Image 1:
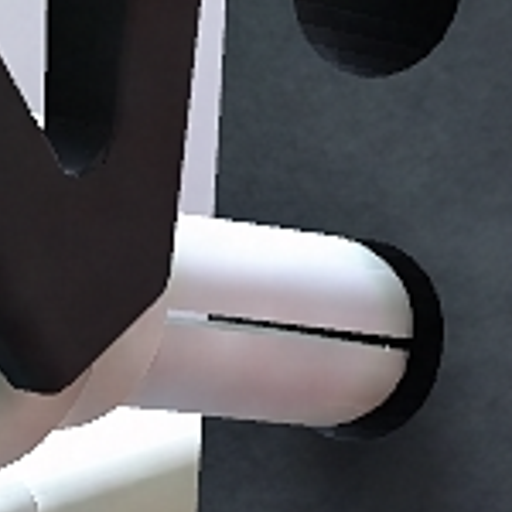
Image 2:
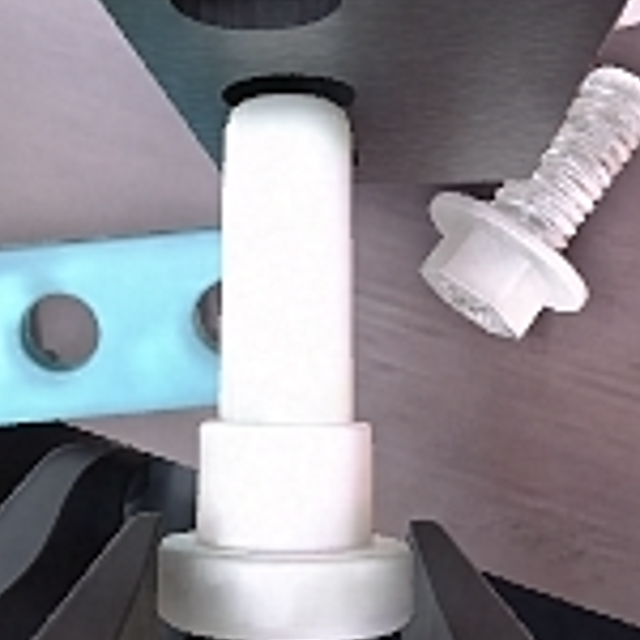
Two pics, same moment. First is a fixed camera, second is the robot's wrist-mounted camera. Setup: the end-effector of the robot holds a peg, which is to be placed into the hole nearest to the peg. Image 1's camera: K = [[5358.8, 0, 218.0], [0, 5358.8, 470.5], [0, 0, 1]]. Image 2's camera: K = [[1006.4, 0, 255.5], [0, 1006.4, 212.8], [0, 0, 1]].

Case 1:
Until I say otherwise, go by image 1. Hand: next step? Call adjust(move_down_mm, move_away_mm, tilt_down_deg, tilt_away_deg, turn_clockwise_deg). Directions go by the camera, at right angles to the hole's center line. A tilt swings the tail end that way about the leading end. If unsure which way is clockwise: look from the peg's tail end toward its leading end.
adjust(0.4, -0.1, -1, 0, 0)
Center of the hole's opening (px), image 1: (357,340)
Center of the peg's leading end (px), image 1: (346,334)
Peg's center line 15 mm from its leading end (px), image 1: (233,320)
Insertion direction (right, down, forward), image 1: [0.57, 0.06, 0.82]
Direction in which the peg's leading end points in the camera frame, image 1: [0.58, 0.05, 0.81]
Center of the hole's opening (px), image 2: (289,96)
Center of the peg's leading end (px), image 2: (288,107)
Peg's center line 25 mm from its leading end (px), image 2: (286,324)
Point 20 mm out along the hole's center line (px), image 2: (288,267)
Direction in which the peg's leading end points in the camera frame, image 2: [0.01, -0.98, 0.19]
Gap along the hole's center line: 1.4 mm
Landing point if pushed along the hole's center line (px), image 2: (288,95)
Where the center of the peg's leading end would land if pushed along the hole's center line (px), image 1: (356,335)

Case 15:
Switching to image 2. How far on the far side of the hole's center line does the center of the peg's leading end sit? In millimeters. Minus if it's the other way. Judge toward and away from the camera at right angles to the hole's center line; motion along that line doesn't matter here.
-0.4
